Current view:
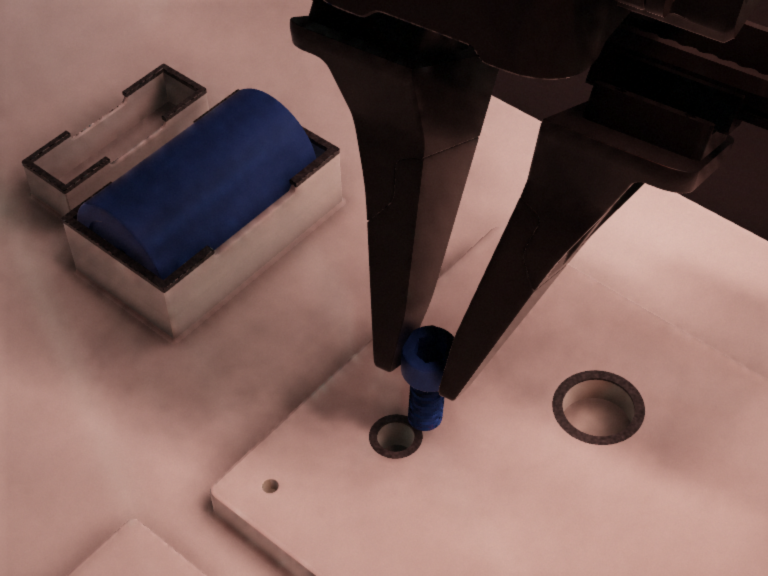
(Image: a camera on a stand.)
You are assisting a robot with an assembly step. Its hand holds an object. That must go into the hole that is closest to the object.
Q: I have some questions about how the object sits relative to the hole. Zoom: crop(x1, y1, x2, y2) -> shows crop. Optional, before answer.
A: crop(320, 320, 510, 510)
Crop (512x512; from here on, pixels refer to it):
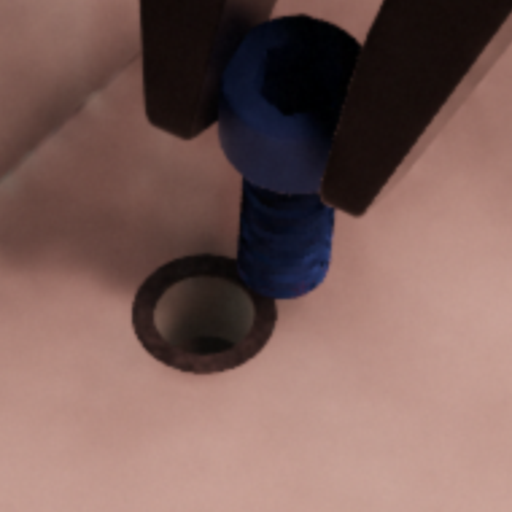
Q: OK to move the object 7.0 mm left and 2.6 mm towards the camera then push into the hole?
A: Not yet. Tilt the object's top 2.6 deg left and 2.9 deg away from the camera, pivoting on its leading end. Then make that move, and push it straight in.
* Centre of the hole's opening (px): [204, 313]
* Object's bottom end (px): [283, 261]
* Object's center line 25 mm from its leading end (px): [296, 94]
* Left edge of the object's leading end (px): [235, 260]
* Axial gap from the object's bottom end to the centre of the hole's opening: 4.0 mm
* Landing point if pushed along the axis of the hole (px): [283, 287]
